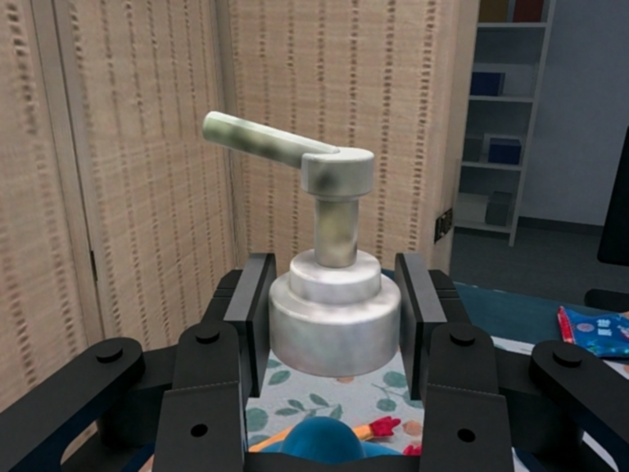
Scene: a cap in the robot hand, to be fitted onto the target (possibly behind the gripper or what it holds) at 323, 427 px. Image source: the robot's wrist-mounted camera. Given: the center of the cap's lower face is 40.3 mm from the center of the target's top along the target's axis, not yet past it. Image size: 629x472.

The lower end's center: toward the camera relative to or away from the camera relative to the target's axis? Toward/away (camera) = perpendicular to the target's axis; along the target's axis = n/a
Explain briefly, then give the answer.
Lower end at [333, 341], target at [323, 427]
Gap along the axis ≈ 40.3 mm
Pushed straight on, it lands at [328, 453]
Its miss has a component of 25.7 px toward the camera
Scale that way ≈ 2.29 px/mm
Offset = 25.7 / 2.29 = 11.2 mm
=> Toward
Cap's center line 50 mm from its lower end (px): [337, 164]
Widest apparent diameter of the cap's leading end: 129 px
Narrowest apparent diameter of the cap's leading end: 69 px
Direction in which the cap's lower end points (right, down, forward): [-0.01, 0.94, 0.33]
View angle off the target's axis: 49°
